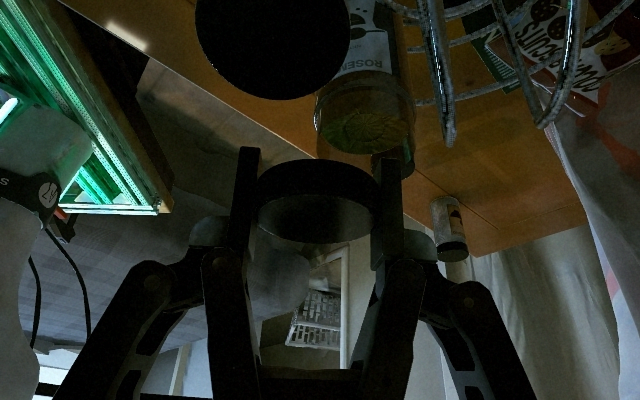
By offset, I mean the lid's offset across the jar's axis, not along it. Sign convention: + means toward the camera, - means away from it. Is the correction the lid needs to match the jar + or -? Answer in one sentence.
The correction is -.

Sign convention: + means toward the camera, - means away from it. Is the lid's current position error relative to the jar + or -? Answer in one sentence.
The error is +.

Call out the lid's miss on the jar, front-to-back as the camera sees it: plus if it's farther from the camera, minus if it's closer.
-1.2 mm

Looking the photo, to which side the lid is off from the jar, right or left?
Left

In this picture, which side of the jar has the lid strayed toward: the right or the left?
It has strayed toward the left.

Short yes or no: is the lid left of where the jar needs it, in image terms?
Yes

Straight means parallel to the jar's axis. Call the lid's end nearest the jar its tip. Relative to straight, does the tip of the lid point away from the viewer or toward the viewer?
toward
